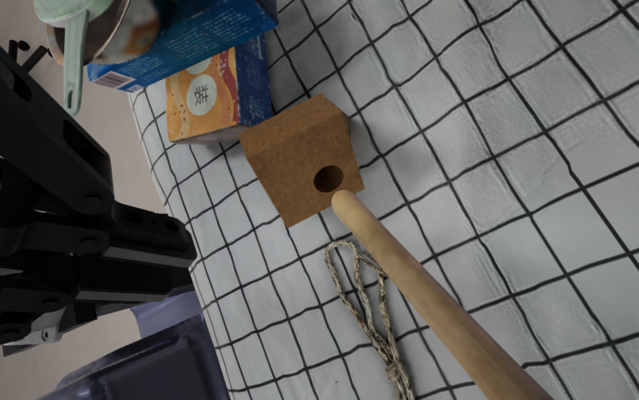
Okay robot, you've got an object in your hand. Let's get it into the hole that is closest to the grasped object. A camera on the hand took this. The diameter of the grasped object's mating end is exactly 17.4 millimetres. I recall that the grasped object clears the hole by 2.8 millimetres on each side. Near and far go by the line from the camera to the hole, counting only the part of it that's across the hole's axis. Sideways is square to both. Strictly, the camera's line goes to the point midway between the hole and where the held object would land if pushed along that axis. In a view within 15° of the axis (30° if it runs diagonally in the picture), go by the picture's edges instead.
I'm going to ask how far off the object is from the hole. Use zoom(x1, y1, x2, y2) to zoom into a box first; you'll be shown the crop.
zoom(270, 120, 450, 300)
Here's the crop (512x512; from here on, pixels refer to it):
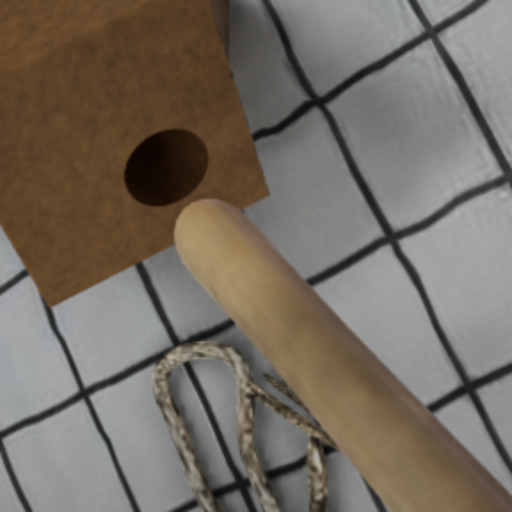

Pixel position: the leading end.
(199, 222)

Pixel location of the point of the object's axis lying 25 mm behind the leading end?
(252, 282)

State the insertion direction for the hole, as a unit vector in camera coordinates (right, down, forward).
[-0.33, -0.56, 0.76]

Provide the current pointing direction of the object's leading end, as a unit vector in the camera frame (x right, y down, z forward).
[-0.39, -0.50, 0.77]

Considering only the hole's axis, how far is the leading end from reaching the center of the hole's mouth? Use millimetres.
30.1 mm

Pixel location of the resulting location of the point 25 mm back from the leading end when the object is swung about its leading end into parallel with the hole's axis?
(245, 289)

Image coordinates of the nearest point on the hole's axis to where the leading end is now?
(213, 234)

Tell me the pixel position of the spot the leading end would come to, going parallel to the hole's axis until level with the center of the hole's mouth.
(153, 156)

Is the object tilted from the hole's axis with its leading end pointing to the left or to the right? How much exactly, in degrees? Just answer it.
4.7 degrees left

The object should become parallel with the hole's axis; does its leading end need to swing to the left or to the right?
right

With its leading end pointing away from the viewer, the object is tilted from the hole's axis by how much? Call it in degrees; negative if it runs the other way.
0.6

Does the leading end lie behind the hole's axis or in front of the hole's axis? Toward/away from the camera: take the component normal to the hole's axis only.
in front

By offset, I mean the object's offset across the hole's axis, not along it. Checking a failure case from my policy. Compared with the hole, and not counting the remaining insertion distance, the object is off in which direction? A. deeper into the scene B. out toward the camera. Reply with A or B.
B
